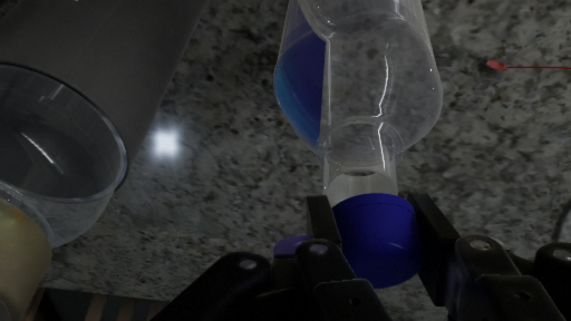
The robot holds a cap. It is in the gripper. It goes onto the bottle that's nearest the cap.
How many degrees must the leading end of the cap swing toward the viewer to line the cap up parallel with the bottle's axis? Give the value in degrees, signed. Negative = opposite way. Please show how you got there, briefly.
If it were straight, the cap would be seen about 50° from end-on
It's seen about 58° from end-on
Its back end leans 58 - 50 = 8° away from the viewer, so its leading end points toward the viewer
Final answer: -8

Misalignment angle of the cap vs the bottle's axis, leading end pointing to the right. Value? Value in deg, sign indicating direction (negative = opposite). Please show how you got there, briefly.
Leading end at (369, 218)
10 mm back along its center line: (373, 244)
If it were straight, that would be at (370, 242)
The difference has a component of 3.2 px to the right
At about 3.16 px/mm, that's 3.2 / 3.16 = 1.0 mm
Its back end leans asin(1.0 / 10) = 6° that way, so its leading end points to the left
Final answer: -6

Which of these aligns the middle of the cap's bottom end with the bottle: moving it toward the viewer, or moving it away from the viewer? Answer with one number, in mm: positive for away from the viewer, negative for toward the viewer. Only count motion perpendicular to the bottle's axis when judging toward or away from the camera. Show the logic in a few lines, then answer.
Leading end at (369, 218), bottle at (359, 192)
Gap along the axis ≈ 7.2 mm
Pushed straight on, it lands at (368, 202)
Its miss has a component of 9.7 px away from the viewer
Scale that way ≈ 1.96 px/mm
Offset = 9.7 / 1.96 = 4.9 mm
Final answer: -4.9

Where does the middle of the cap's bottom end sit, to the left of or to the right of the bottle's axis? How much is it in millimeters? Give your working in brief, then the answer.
Leading end at (369, 218), bottle at (359, 192)
Gap along the axis ≈ 7.2 mm
Pushed straight on, it lands at (368, 202)
Its miss has a component of 8.2 px to the right
Scale that way ≈ 2.96 px/mm
Offset = 8.2 / 2.96 = 2.8 mm
Final answer: right, 2.8 mm

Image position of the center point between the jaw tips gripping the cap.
(364, 220)

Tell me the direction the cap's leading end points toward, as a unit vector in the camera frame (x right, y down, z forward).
[-0.03, -0.77, 0.64]

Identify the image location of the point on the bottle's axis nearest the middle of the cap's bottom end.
(360, 209)
